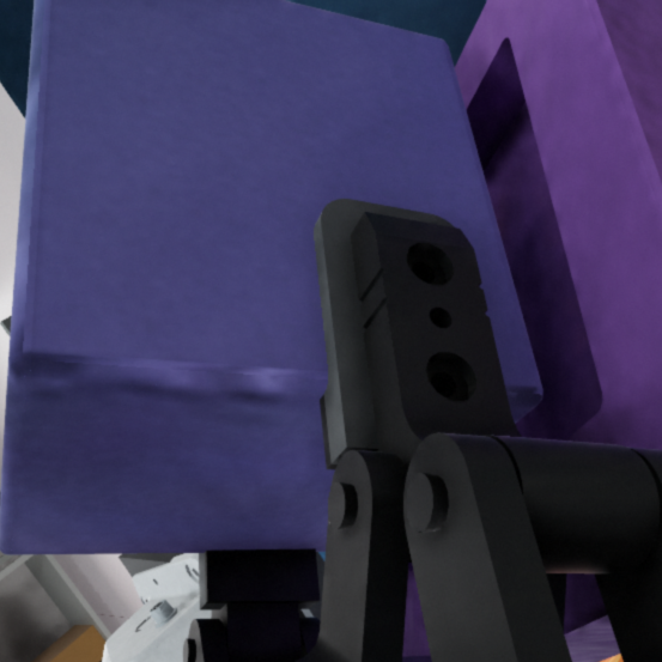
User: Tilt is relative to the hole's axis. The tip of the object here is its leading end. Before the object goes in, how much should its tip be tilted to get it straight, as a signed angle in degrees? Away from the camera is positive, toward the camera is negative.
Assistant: -6.4°

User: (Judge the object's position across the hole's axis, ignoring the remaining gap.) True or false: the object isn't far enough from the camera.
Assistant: False

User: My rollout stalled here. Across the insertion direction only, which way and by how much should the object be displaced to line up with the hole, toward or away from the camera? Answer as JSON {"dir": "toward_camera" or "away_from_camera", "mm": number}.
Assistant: {"dir": "toward_camera", "mm": 4.5}
